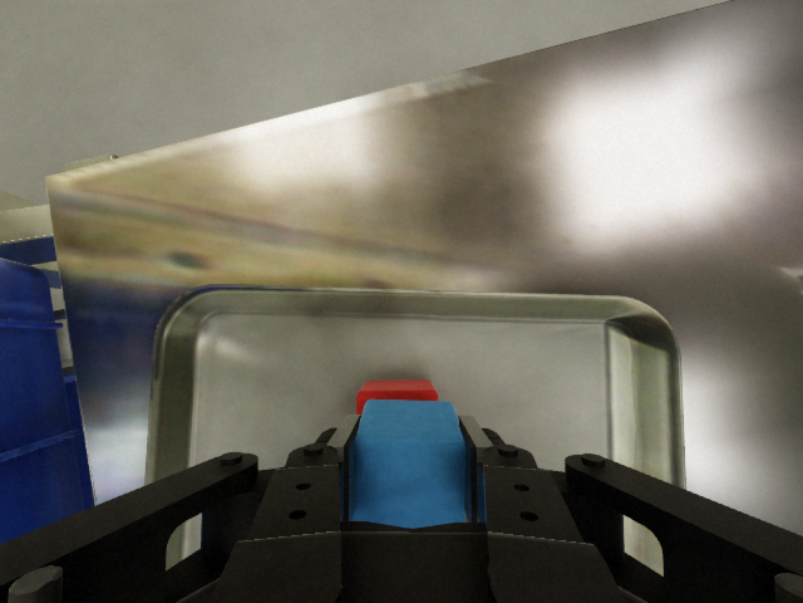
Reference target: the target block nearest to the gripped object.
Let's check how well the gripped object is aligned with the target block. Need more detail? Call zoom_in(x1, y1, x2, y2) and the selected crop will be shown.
zoom_in(270, 320, 500, 550)
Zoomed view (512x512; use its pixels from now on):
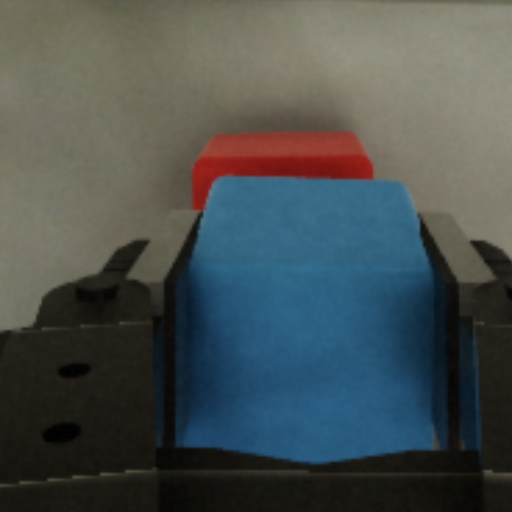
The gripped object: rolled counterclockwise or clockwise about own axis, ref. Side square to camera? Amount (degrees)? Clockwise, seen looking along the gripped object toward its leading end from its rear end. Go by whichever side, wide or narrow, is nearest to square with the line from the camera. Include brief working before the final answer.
Across its leading end, its midline runs from [212, 275] to [403, 280]
Square to the camera, that would run from [212, 278] to [403, 277]
So it's rolled about 2° clockwise
=> 2 degrees clockwise
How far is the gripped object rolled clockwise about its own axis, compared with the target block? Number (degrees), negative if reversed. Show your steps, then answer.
Across its leading end, its midline runs from [212, 275] to [403, 280]
Matched to the target block, that would run from [212, 278] to [403, 277]
So it's rolled about 2° clockwise
=> 2
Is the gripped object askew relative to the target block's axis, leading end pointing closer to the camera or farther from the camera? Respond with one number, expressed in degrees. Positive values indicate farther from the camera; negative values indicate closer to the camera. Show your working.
Leading end at [307, 277]
30 mm back along its center line: [308, 385]
If it were straight, that would be at [311, 349]
The difference has a component of 38.2 px farther from the camera
At about 7.42 px/mm, that's 38.2 / 7.42 = 5.1 mm
Its rear end leans asin(5.1 / 30) = 10° that way, so its leading end points closer to the camera
=> -10
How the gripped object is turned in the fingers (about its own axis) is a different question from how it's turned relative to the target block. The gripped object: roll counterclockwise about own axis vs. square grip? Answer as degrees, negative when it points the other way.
-2
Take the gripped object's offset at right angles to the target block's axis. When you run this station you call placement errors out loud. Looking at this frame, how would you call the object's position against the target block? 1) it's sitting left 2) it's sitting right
2
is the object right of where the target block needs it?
yes
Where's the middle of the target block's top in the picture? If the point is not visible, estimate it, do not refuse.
[283, 263]
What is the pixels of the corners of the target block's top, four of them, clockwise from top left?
[193, 161], [372, 159], [376, 367], [193, 369]
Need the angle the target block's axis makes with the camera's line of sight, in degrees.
17
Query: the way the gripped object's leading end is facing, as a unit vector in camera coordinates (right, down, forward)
[0.01, -0.10, 0.99]
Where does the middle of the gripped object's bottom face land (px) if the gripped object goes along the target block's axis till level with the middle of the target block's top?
[306, 255]
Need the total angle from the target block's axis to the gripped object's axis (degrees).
10
